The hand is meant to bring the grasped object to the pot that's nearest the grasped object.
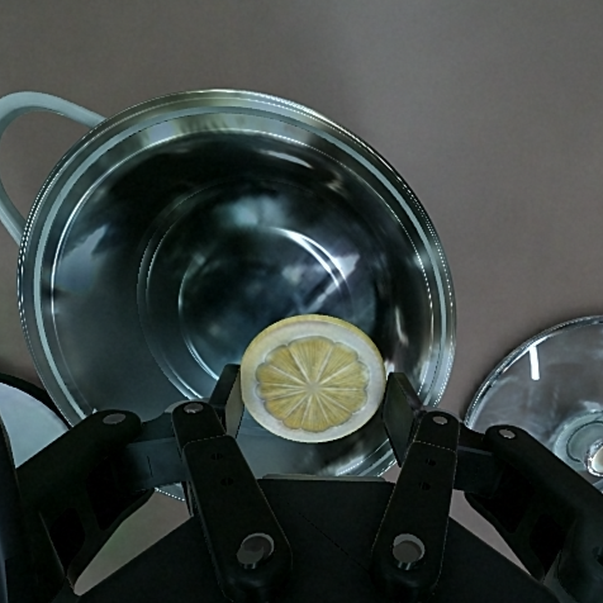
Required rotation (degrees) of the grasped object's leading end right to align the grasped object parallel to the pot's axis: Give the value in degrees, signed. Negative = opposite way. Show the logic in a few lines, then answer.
Leading end at (313, 382)
10 mm back along its center line: (313, 395)
If it were straight, that would be at (313, 392)
The difference has a component of 0.9 px right
At about 2.51 px/mm, that's 0.9 / 2.51 = 0.4 mm
Its back end leans asin(0.4 / 10) = 2° that way, so its leading end points left
Answer: 2

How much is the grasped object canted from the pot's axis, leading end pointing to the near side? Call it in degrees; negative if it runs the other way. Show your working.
Leading end at (313, 382)
10 mm back along its center line: (313, 395)
If it were straight, that would be at (313, 392)
The difference has a component of 3.6 px to the far side
At about 2.31 px/mm, that's 3.6 / 2.31 = 1.6 mm
Its back end leans asin(1.6 / 10) = 9° that way, so its leading end points to the near side
Answer: 9

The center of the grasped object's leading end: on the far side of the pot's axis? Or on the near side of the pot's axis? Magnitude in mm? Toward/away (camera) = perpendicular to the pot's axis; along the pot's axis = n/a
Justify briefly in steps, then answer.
Leading end at (313, 382), pot at (254, 350)
Gap along the axis ≈ 76.5 mm
Pushed straight in, it lands at (312, 333)
Its miss has a component of 30.9 px to the near side
Scale that way ≈ 1.57 px/mm
Offset = 30.9 / 1.57 = 19.7 mm
Answer: near side, 19.7 mm

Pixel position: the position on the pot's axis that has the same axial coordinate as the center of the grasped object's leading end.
(229, 406)
